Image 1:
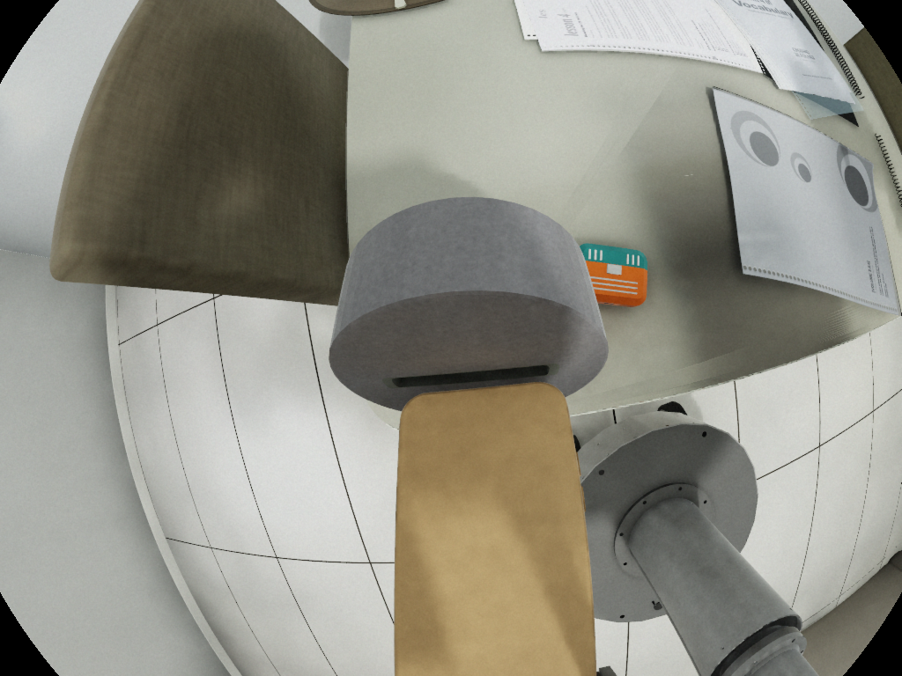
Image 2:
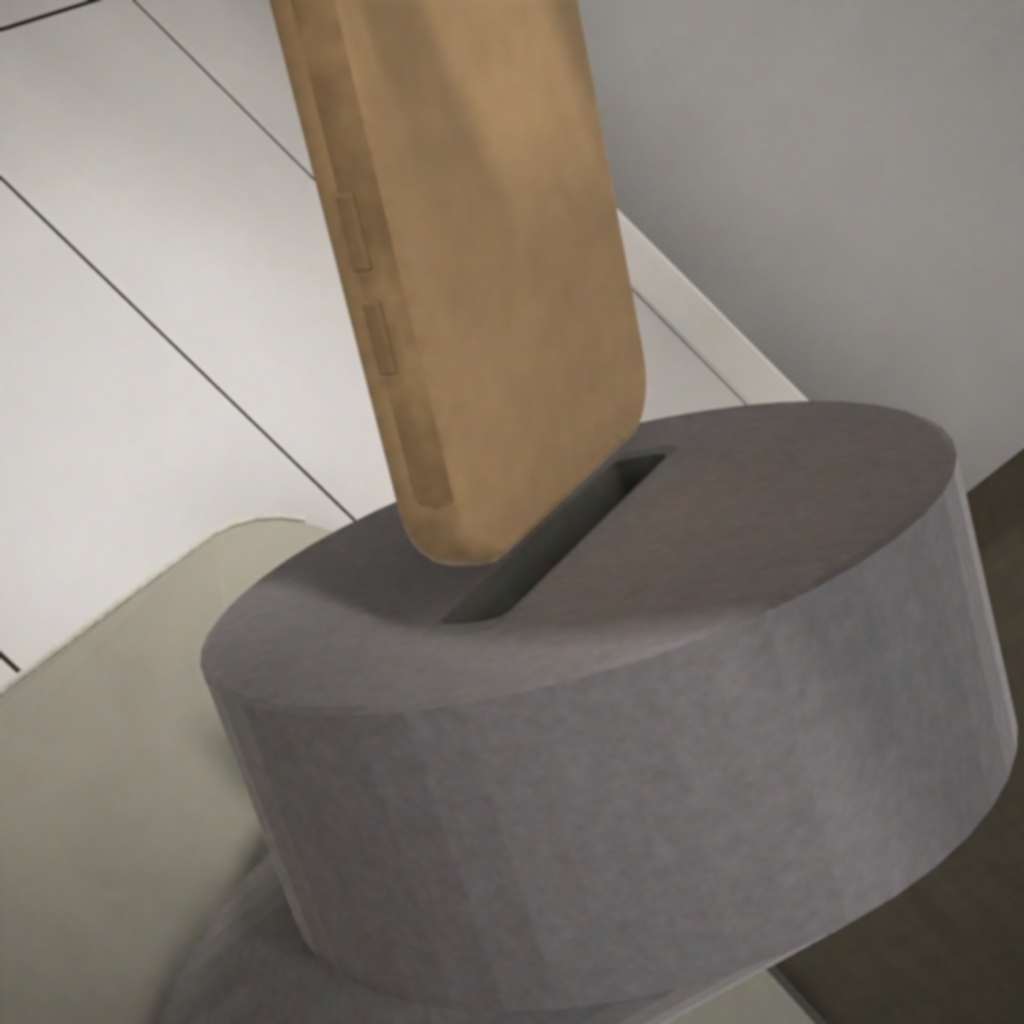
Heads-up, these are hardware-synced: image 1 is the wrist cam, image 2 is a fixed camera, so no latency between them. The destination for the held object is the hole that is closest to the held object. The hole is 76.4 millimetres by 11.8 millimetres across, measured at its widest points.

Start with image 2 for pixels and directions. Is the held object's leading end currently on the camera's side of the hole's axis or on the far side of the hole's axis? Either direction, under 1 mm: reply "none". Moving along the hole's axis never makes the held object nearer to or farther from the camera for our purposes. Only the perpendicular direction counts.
camera's side
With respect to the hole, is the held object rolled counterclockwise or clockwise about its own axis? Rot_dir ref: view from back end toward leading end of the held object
clockwise
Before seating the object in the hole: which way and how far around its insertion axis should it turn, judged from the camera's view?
counterclockwise 1.6°
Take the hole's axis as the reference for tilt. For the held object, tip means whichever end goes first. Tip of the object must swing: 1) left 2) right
2
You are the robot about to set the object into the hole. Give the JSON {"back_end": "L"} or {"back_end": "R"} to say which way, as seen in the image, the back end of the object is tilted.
{"back_end": "R"}
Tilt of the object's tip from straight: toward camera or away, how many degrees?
Away, 4.4°
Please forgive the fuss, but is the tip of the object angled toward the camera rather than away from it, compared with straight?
No
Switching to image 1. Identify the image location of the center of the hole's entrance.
(469, 377)
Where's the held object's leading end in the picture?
(481, 390)
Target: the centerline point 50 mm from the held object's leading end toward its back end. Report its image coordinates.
(488, 498)
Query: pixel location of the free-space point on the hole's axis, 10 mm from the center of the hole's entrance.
(469, 396)
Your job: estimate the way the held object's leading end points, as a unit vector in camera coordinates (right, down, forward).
[-0.02, -0.81, 0.59]
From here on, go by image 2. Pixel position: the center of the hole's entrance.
(566, 529)
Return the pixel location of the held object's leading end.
(550, 496)
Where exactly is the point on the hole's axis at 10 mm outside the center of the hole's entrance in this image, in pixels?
(550, 476)
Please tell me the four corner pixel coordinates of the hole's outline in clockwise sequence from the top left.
(435, 626), (616, 460), (671, 451), (500, 619)
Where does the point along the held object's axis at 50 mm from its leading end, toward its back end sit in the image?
(486, 204)
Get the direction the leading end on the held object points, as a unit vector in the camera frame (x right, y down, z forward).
[0.21, 0.92, 0.34]
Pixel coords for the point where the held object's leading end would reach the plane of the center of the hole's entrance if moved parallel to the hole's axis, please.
(563, 541)
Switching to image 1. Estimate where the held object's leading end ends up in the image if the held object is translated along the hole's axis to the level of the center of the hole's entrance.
(481, 374)
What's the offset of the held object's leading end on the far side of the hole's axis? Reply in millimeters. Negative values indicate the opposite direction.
-2.7
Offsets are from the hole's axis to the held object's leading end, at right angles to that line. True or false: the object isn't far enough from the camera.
True
